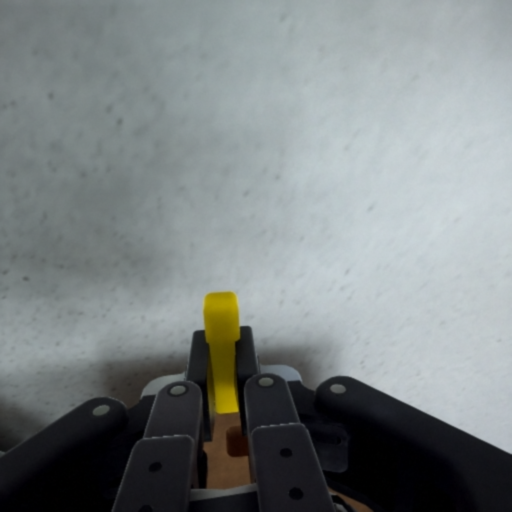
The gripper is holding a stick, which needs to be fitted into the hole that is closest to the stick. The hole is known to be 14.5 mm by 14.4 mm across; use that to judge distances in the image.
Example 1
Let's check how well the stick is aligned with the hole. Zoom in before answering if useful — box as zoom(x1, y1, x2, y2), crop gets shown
zoom(130, 300, 310, 480)
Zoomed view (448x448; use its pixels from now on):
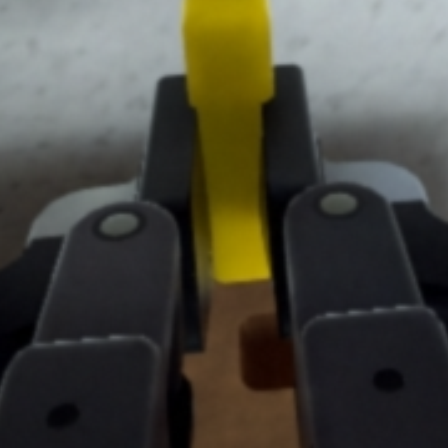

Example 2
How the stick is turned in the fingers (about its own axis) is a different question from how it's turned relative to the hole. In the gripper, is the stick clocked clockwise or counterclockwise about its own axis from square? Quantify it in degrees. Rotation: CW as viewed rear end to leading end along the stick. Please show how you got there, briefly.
Across its leading end, its midline runs from (210, 260) to (278, 254)
Square in the fingers, that would run from (210, 260) to (278, 254)
So it's rolled about 0°
=> 0°

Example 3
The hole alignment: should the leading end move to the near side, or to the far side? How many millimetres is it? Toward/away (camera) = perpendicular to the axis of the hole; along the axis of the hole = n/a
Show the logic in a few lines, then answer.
Leading end at (244, 257), hole at (278, 349)
Gap along the axis ≈ 30.6 mm
Pushed straight in, it lands at (250, 353)
Its miss has a component of 1.2 px to the near side
Scale that way ≈ 5.35 px/mm
Offset = 1.2 / 5.35 = 0.2 mm
=> far side, 0.2 mm

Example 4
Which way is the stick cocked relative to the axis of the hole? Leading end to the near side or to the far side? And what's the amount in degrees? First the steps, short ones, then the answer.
If it were straight, the stick would be seen about 33° from end-on
It's seen about 40° from end-on
Its rear end leans 40 - 33 = 7° to the far side, so its leading end points to the near side
=> near side, 7°

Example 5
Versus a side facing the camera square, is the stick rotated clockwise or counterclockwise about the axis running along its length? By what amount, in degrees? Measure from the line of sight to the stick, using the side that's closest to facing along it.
clockwise, 2°

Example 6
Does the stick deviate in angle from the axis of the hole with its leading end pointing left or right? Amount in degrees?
right, 1°
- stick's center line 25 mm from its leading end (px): (236, 145)
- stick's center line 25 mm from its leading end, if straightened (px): (238, 161)
